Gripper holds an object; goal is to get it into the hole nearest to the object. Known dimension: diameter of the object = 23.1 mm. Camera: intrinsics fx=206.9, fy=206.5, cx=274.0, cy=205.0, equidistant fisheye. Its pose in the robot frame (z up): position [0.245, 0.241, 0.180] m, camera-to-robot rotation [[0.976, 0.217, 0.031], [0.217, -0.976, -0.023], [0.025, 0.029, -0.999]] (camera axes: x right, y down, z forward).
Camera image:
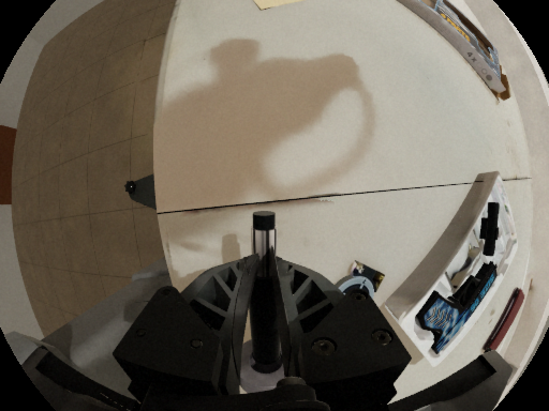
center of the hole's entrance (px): [265, 359]
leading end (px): [266, 354]
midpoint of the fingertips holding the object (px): [264, 252]
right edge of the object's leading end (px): [280, 353]
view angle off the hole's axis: 31.3 degrees
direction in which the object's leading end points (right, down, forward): [0.00, 0.98, 0.18]
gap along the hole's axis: 8.0 mm
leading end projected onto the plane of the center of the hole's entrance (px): [266, 359]
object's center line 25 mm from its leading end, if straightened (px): [265, 336]

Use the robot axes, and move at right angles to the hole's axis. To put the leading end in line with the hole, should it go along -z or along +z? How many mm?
0.8 mm +z

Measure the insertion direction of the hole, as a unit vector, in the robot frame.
[0.22, -0.94, -0.25]

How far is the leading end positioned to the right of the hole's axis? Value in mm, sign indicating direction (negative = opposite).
0.7

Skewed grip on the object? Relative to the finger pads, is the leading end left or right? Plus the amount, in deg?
0.7 degrees right

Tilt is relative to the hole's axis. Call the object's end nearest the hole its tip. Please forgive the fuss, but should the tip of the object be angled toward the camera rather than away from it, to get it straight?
No

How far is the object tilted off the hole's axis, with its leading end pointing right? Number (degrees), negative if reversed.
-0.7

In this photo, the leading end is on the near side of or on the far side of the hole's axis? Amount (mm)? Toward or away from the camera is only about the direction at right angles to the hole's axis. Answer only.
0.8 mm to the far side

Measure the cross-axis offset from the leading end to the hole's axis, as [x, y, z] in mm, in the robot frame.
[-0.6, -0.3, 0.8]

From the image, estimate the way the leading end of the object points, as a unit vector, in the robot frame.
[0.21, -0.96, -0.15]
